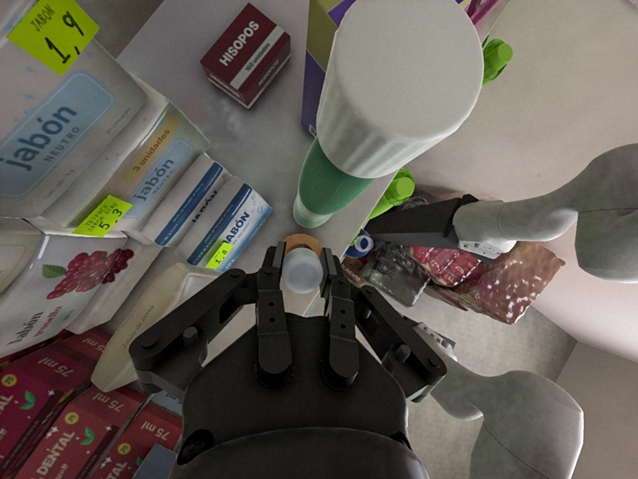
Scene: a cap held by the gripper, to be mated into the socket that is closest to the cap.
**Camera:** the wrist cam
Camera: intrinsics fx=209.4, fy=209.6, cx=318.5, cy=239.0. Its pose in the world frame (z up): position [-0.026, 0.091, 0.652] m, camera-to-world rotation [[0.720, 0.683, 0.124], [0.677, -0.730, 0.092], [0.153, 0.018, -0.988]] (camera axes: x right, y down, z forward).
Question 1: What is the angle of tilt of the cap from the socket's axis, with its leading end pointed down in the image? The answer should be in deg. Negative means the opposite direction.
-12
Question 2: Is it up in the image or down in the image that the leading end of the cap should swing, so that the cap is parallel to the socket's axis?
down
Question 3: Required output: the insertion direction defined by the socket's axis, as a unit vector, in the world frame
[0.00, 0.00, -1.00]
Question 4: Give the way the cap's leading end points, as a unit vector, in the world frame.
[-0.12, 0.16, -0.98]
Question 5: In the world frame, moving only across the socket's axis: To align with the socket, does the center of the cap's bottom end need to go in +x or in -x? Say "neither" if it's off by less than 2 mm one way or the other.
neither
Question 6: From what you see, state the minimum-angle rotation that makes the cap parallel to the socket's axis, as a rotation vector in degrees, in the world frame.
[-9, -7, 0]
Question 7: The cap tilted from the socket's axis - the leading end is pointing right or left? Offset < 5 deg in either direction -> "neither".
neither
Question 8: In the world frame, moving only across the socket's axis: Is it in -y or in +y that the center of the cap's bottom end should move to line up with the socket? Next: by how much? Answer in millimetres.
2 mm +y
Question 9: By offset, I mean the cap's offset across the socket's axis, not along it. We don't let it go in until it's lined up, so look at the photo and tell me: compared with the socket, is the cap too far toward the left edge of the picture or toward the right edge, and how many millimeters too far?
Toward the left edge, 2 mm
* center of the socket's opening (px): (300, 259)
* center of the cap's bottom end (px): (301, 265)
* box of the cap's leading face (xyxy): [282, 247, 319, 282]
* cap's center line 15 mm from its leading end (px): (302, 272)
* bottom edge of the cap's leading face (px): (301, 282)
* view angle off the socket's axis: 7 deg
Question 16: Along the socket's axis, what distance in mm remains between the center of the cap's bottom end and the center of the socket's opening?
Can't tell exactly from nearly end-on: probably 29 to 51 mm. A look from the side would help.
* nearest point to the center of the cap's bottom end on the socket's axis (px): (303, 264)
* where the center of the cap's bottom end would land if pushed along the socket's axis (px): (298, 260)
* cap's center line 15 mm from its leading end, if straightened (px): (302, 268)
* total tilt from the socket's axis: 12 deg
